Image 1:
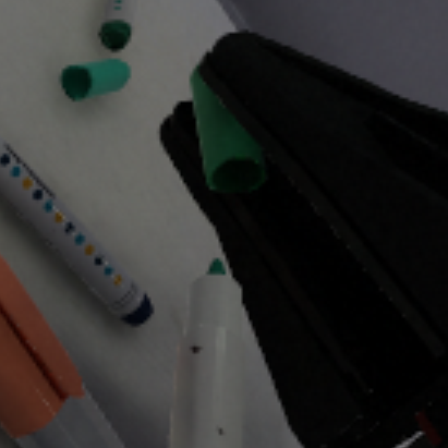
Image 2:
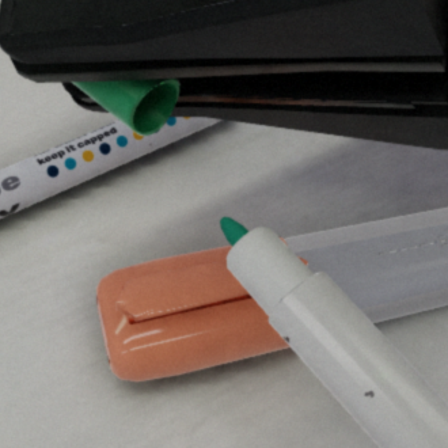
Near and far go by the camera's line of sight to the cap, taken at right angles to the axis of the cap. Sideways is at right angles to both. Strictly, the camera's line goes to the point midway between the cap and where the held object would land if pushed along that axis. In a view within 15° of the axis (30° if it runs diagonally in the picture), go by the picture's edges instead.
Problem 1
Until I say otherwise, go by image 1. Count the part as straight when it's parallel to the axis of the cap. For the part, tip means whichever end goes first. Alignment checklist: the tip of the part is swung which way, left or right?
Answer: right
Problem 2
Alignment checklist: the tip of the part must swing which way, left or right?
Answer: left
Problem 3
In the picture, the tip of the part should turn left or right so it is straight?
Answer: left
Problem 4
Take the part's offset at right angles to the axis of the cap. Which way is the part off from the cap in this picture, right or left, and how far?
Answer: Left, 6.4 mm
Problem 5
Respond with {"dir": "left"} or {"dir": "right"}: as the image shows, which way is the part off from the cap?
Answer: {"dir": "left"}
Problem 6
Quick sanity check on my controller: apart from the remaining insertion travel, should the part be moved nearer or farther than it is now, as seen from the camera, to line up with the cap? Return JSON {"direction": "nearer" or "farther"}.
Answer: {"direction": "farther"}
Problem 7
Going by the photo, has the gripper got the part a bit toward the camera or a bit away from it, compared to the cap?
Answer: A bit toward the camera, 4.2 mm.
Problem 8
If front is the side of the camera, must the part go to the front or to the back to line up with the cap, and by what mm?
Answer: To the back, 4.2 mm.
